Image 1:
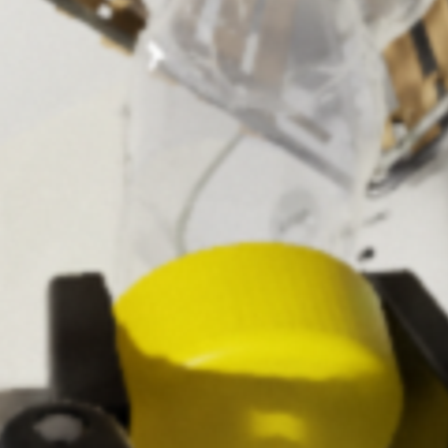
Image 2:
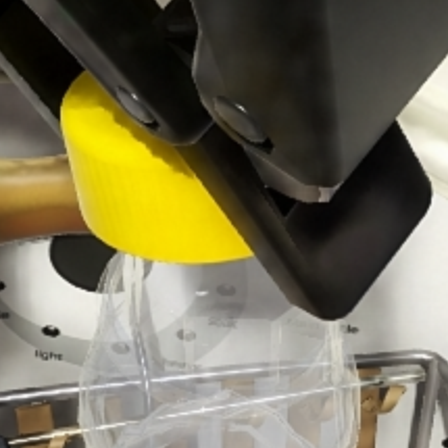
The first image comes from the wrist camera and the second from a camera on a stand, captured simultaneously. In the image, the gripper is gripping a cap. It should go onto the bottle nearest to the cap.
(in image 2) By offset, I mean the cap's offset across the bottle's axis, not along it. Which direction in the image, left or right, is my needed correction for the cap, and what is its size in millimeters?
Right, 3 mm

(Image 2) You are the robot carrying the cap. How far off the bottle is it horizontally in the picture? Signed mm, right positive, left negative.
-3 mm

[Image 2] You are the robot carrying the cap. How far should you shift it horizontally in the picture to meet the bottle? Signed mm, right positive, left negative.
+3 mm

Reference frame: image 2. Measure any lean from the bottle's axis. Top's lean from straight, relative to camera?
11° away from the camera.

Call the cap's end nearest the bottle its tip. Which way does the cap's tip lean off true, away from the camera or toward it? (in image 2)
Toward

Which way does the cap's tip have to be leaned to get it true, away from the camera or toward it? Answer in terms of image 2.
Away

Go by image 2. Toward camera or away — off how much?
2 mm away from the camera.

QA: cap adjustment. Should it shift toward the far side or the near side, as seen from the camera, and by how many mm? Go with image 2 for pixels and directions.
Near side, 2 mm

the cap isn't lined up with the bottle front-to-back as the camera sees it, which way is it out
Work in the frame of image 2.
back, away from the camera

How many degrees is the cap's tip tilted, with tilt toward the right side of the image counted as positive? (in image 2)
7°

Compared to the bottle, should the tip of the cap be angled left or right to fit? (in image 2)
Left.
